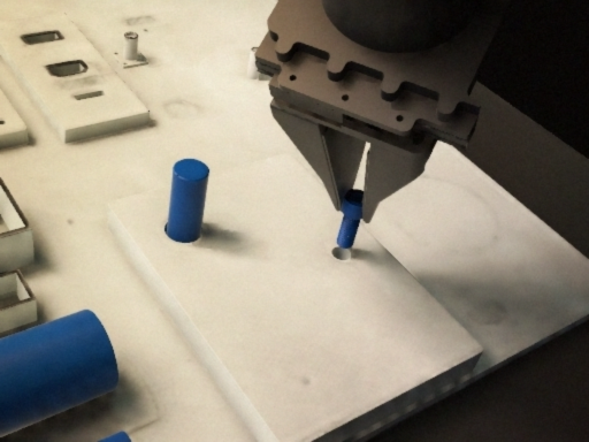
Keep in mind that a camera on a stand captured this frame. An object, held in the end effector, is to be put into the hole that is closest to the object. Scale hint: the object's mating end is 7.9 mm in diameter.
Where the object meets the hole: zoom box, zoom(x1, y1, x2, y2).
zoom(270, 180, 390, 300)
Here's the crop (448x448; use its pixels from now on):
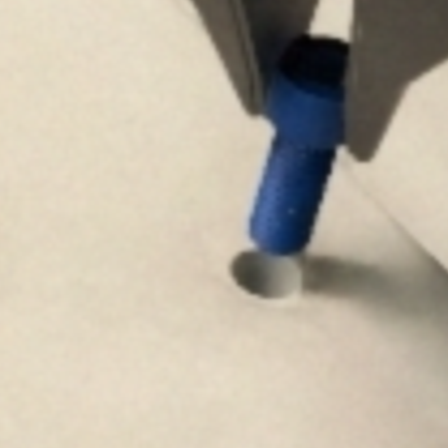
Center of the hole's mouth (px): (266, 273)
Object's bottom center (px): (278, 234)
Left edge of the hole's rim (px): (231, 263)
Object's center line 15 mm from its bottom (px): (304, 146)
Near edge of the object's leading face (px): (272, 255)
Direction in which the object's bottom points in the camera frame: [-0.17, 0.74, 0.66]
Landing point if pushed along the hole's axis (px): (270, 263)
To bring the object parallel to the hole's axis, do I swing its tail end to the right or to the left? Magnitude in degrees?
Right, 0.4°
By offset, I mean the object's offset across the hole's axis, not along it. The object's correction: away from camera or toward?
Toward the camera.
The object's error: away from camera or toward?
Away from the camera.
